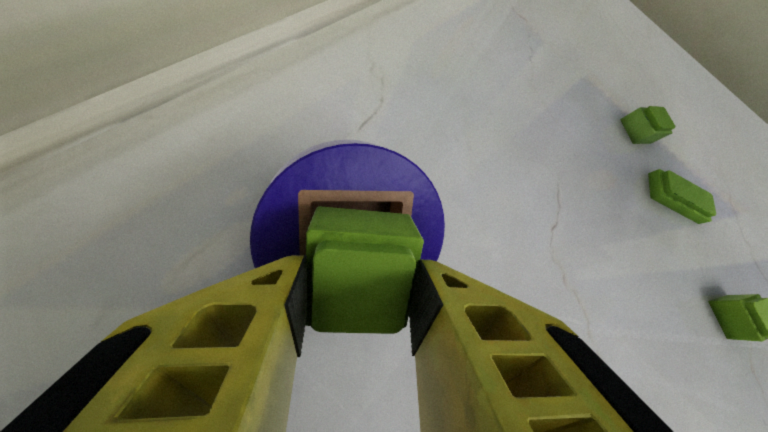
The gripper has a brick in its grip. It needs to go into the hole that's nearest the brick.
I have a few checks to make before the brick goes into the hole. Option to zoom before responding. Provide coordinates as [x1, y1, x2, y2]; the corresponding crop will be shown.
[250, 150, 440, 340]
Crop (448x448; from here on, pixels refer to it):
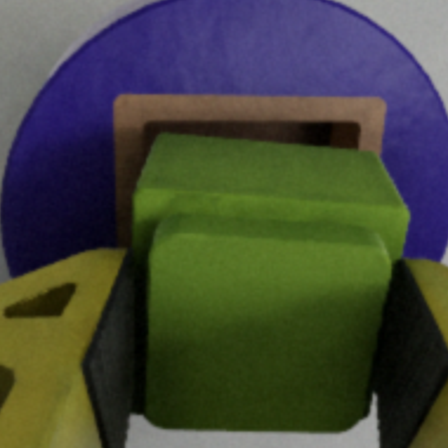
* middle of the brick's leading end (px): [259, 240]
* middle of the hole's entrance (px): [252, 221]
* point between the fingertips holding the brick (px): [262, 251]
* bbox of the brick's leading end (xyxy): [147, 131, 379, 332]
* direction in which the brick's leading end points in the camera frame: [-0.10, -0.36, 0.93]
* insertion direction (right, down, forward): [-0.26, -0.33, 0.91]
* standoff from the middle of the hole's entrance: 6 mm
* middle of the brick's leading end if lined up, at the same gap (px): [259, 239]
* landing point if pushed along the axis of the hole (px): [252, 223]

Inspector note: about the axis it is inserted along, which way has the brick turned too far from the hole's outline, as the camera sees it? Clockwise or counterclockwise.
clockwise

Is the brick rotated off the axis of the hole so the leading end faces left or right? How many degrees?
9 degrees right

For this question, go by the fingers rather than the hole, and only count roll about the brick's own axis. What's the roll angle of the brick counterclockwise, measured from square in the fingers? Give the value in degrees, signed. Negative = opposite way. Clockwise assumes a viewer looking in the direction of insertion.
-1
